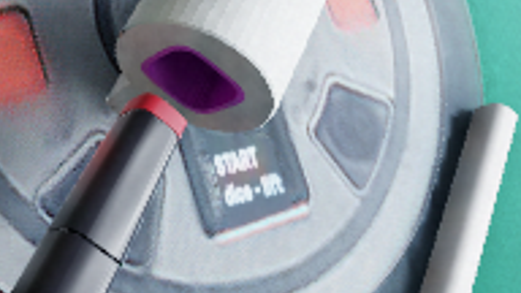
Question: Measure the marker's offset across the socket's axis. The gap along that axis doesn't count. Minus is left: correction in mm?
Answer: 3.6 mm
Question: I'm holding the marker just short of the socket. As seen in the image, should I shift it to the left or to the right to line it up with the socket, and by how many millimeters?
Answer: To the right, 3.6 mm
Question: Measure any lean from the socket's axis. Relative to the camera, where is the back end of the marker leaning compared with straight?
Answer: Toward the camera
